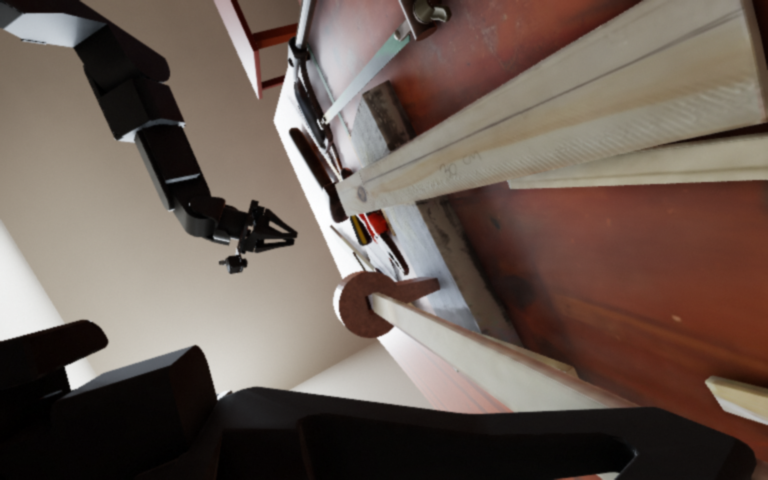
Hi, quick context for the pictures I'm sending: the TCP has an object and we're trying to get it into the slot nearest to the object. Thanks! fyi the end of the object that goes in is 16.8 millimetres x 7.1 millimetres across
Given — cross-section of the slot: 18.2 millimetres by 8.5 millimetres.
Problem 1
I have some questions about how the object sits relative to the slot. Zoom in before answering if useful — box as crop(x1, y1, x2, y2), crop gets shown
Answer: crop(330, 250, 430, 350)
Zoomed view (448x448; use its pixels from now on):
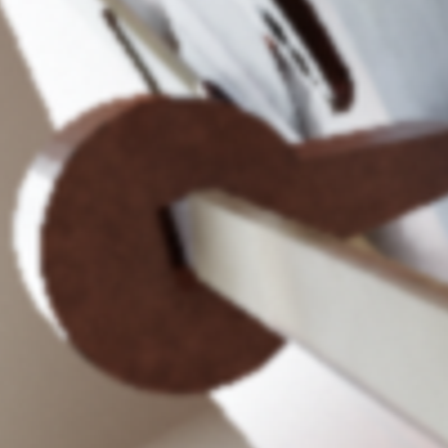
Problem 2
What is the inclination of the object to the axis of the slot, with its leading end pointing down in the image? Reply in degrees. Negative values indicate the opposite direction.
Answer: -1
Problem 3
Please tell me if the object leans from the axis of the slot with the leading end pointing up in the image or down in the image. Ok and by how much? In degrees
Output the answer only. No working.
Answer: up, 1°
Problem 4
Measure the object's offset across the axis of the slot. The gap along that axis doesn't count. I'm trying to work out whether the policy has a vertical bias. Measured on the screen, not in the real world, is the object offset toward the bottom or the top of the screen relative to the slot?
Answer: Top
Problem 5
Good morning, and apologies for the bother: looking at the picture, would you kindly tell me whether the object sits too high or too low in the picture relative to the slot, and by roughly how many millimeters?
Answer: Too high, by 4.3 mm
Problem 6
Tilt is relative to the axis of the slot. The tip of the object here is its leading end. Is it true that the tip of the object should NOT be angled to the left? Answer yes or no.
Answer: no
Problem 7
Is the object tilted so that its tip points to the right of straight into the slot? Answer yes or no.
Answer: yes
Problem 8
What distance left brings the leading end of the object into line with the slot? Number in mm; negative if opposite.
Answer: -0.3
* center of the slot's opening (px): [186, 244]
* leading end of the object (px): [207, 232]
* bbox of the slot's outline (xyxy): [158, 198, 215, 290]
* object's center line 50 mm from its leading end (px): [268, 268]
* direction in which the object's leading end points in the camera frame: [-0.22, 0.06, 0.97]
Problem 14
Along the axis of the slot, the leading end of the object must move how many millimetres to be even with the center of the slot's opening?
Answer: Hard to tell when looking along the axis: about 6 to 39 mm. A look from the side would help.
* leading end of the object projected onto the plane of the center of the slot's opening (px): [185, 223]
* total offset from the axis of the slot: 4.3 mm
